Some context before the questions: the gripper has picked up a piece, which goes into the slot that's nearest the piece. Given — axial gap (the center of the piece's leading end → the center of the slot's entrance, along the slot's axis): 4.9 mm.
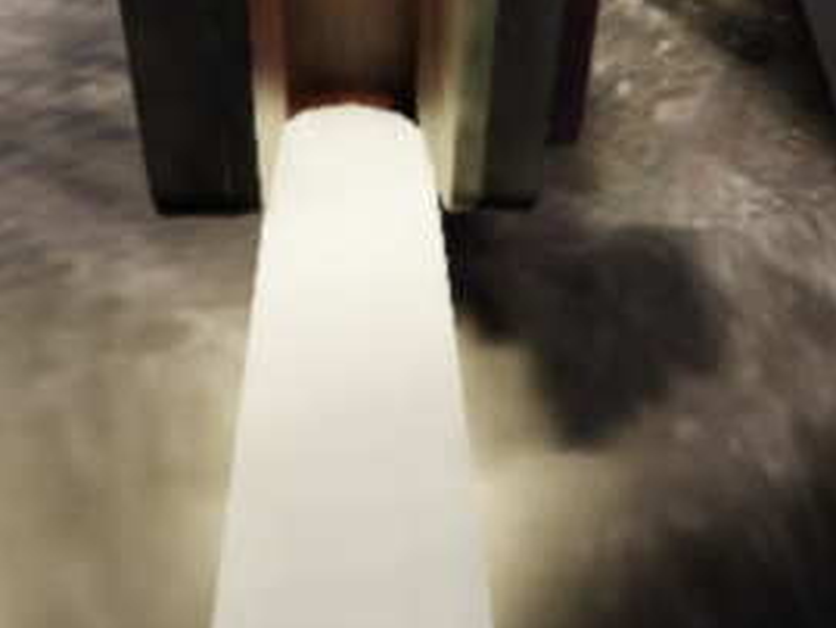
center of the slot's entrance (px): (328, 98)
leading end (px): (352, 111)
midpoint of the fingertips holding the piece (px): (358, 167)
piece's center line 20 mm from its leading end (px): (359, 209)
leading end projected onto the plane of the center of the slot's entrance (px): (350, 93)
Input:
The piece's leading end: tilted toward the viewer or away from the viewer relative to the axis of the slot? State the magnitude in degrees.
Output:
1° away
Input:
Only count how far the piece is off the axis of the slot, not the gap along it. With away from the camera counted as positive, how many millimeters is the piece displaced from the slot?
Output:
-1 mm
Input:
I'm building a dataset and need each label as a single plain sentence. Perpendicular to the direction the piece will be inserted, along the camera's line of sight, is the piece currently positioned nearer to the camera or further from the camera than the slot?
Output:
It is positioned nearer to the camera.
